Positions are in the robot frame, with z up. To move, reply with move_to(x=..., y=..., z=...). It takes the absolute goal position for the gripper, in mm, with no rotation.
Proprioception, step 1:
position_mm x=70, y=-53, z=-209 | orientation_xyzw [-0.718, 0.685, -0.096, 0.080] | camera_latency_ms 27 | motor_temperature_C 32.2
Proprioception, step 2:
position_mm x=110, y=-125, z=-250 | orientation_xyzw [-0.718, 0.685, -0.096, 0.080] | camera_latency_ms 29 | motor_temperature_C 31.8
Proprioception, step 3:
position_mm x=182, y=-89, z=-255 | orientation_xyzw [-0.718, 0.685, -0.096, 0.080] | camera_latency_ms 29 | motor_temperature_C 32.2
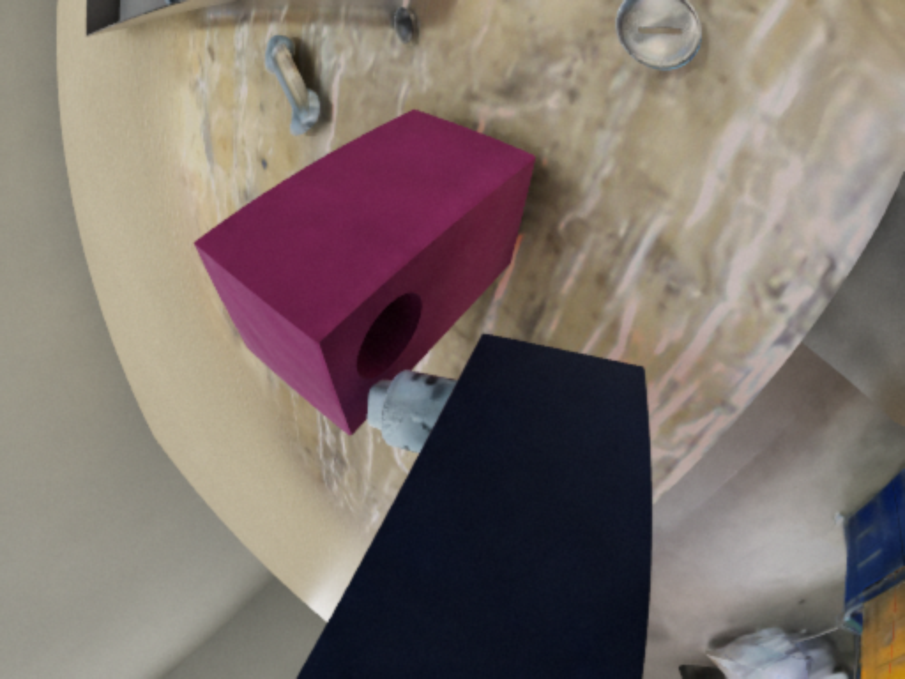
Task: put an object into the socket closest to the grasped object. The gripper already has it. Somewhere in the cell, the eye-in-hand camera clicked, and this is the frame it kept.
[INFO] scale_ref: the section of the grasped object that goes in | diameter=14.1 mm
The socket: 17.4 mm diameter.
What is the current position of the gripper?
x=182, y=-89, z=-255
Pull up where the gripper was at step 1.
x=70, y=-53, z=-209
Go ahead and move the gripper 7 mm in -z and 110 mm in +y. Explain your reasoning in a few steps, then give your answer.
Now at x=182, y=-89, z=-255
Move by x=0, y=110, z=-7
x: 182 + 0 = 182
y: -89 + 110 = 21
z: -255 - 7 = -262
Final answer: move_to(x=182, y=21, z=-262)
